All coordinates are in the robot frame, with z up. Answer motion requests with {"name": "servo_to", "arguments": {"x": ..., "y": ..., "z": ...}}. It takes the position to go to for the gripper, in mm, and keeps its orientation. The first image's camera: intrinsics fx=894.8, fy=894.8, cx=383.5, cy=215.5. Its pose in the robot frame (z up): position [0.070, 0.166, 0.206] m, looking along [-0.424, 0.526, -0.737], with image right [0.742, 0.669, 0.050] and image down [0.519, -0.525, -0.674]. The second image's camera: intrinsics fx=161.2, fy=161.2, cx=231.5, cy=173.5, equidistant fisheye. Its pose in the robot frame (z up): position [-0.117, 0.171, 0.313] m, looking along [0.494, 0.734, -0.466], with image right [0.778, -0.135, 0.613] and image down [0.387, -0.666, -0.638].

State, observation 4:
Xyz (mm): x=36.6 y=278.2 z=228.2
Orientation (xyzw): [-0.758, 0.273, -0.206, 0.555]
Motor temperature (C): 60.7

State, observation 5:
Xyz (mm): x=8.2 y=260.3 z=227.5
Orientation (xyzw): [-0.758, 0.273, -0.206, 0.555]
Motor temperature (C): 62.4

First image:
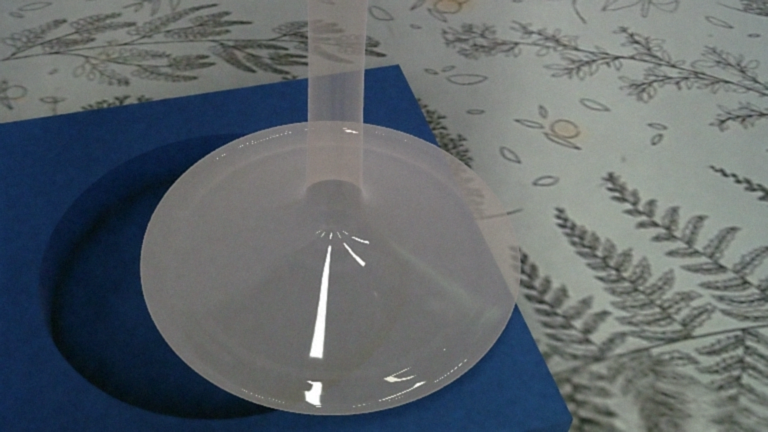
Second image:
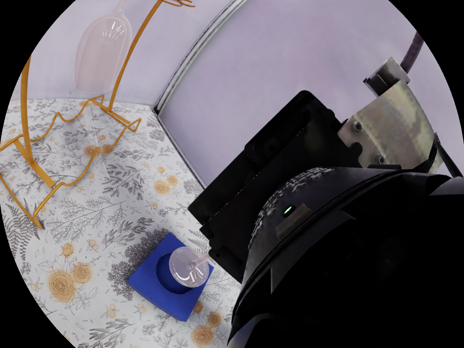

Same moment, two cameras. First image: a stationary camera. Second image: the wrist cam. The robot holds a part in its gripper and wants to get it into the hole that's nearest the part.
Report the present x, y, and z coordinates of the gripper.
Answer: x=8.2 y=260.3 z=227.5

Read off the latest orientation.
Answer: [-0.758, 0.273, -0.206, 0.555]

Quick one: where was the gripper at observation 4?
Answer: x=36.6 y=278.2 z=228.2
